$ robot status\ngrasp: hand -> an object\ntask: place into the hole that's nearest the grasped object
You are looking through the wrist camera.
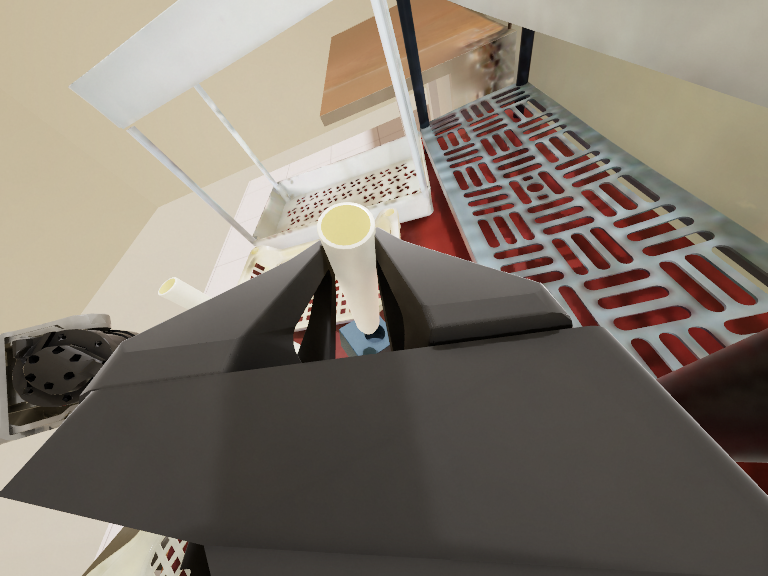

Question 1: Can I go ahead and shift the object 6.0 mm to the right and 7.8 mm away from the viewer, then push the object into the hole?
Not yet. Swing the object's rear end 4 deg to the right and 15 deg away from the viewer, pivoting on its leading end. Then make that move, and push it straight in.
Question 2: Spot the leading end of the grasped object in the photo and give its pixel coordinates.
x=368, y=325
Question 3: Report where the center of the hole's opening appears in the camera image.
x=374, y=332
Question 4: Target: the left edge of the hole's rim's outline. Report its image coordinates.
x=364, y=332
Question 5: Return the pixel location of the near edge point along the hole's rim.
x=373, y=342
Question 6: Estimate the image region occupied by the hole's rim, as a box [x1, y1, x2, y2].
[364, 323, 385, 342]
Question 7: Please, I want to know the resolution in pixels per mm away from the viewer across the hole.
0.9
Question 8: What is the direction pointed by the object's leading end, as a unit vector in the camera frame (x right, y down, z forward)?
[0.00, 0.39, 0.92]
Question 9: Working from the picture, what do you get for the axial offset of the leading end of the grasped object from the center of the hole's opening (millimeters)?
28.1
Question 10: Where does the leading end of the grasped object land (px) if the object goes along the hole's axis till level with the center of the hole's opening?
x=368, y=339
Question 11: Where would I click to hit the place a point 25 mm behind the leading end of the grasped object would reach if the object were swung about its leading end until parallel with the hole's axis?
x=369, y=311
